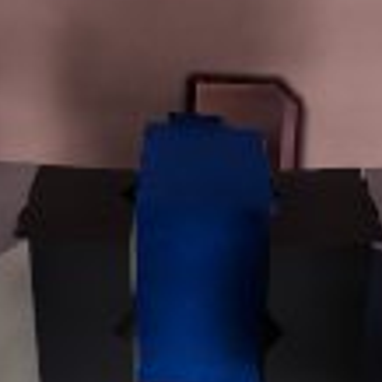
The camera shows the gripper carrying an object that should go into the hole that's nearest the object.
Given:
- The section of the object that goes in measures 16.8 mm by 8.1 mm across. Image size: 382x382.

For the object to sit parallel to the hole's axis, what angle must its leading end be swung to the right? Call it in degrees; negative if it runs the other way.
-1

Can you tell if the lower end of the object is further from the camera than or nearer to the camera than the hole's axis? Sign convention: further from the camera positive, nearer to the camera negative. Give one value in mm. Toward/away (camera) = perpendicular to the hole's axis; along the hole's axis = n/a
1.5

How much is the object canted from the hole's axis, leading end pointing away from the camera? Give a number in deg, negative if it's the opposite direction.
0

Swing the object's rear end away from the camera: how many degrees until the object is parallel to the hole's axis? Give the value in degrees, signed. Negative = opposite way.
0

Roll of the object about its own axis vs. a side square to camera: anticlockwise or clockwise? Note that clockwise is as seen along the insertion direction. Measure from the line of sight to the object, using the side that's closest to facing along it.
Clockwise

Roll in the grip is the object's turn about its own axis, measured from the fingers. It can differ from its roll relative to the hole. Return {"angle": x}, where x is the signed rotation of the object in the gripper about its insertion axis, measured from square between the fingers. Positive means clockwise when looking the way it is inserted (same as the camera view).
{"angle": 3}

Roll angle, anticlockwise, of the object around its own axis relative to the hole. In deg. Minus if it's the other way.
-2

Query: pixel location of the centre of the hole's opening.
(243, 164)

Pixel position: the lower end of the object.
(199, 179)

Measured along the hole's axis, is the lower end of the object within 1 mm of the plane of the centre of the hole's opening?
Yes

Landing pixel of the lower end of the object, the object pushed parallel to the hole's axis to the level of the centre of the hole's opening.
(199, 178)

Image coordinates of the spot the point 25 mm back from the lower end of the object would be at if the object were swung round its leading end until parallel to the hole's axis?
(200, 301)

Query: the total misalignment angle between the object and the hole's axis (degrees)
1 degree
